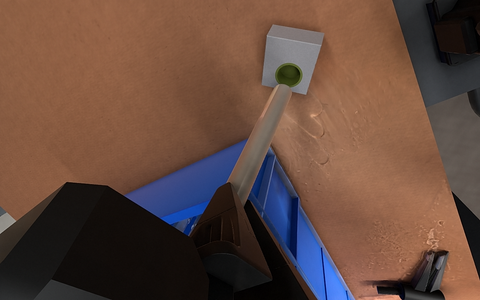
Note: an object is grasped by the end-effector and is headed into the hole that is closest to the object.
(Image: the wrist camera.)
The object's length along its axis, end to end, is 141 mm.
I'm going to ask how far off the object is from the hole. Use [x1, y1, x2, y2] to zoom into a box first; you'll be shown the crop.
[240, 30, 340, 130]
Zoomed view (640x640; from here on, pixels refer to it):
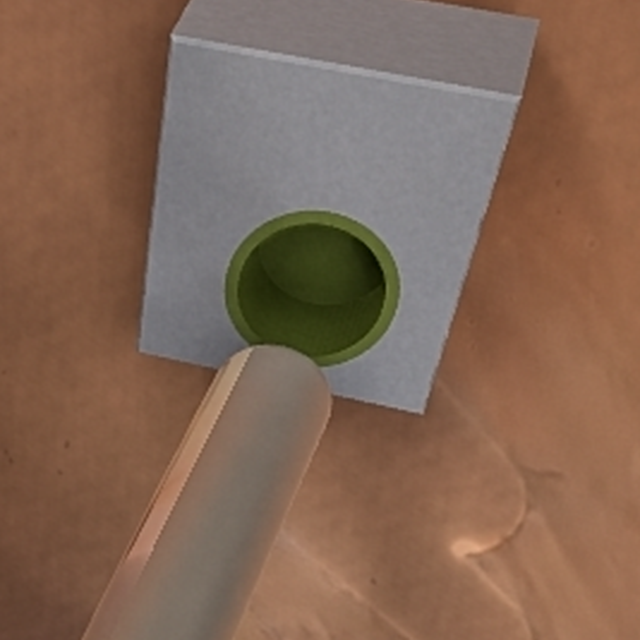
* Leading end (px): (275, 388)
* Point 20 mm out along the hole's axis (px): (283, 366)
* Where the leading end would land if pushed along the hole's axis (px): (306, 301)
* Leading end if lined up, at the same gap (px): (279, 379)
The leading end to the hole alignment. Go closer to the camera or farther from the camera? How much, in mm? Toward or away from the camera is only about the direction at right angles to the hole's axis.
Closer, 1.7 mm
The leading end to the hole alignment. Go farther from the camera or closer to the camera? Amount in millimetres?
Closer, 1.7 mm
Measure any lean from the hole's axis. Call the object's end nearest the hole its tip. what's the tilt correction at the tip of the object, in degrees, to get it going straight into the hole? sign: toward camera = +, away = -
-4.7°
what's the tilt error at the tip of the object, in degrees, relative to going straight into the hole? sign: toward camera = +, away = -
+4.7°
